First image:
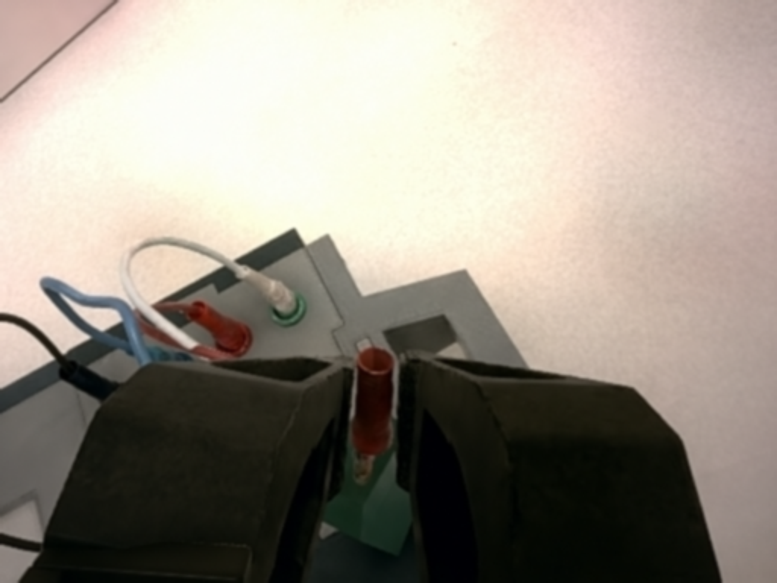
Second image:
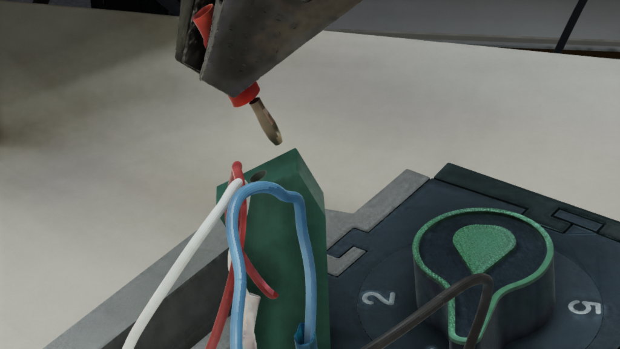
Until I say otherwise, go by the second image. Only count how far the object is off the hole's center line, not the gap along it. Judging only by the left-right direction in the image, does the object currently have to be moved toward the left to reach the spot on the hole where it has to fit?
Yes
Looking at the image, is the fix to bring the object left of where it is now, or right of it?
The fix is to bring it left.
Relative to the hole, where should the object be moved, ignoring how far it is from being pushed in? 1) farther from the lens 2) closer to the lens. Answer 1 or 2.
2
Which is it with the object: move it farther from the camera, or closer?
Move it closer to the camera, 1.7 mm.
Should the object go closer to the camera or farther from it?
Closer
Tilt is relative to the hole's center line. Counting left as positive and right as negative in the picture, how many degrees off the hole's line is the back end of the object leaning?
-3°
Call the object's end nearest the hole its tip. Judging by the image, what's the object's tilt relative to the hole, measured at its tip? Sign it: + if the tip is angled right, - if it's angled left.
-3°
